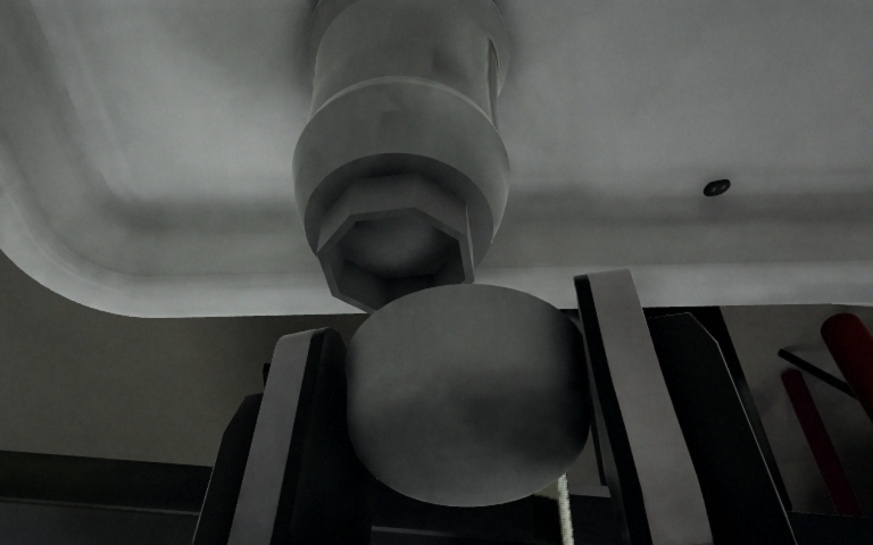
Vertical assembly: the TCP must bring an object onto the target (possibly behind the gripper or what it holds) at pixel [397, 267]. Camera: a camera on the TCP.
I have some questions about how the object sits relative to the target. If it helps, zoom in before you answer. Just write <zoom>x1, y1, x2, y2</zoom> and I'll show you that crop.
<zoom>210, 55, 700, 545</zoom>
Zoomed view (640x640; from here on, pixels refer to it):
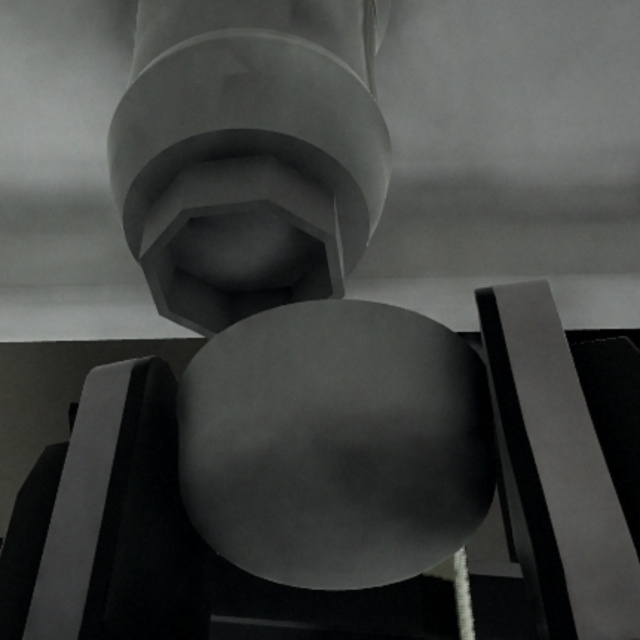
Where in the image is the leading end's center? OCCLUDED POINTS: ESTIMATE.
(335, 414)
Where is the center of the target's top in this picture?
(244, 278)
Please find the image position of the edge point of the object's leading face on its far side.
(329, 506)
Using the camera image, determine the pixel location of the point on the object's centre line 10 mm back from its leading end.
(337, 499)
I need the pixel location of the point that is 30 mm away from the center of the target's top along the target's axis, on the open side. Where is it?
(233, 492)
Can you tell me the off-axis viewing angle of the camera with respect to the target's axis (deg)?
44.3 degrees
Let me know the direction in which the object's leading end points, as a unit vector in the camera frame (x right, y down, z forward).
[0.01, -0.67, 0.74]
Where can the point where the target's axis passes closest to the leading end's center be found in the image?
(235, 445)
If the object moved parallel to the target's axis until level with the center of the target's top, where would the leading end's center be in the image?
(328, 246)
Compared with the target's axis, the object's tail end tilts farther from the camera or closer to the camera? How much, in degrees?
Closer, 2.2 degrees
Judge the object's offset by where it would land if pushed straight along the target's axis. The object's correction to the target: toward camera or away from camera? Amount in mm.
Away from camera, 5 mm.
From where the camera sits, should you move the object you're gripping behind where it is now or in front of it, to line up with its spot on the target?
Behind
